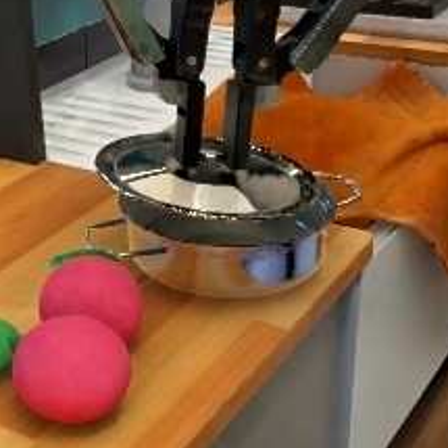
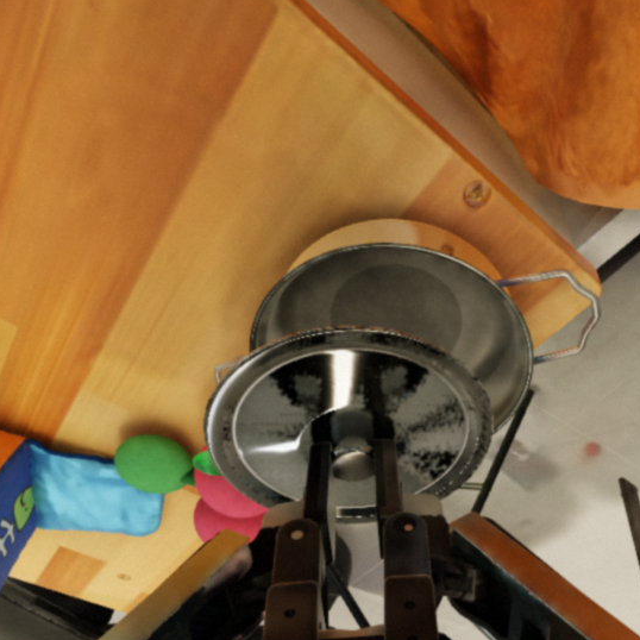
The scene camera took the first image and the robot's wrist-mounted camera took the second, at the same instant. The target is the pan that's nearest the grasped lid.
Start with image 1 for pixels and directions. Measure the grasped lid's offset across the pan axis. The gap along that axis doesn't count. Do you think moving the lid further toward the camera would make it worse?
Yes
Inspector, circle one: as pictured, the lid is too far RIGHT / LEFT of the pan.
Left
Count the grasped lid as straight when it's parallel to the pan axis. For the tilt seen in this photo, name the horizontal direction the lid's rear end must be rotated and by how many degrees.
Left, 7°
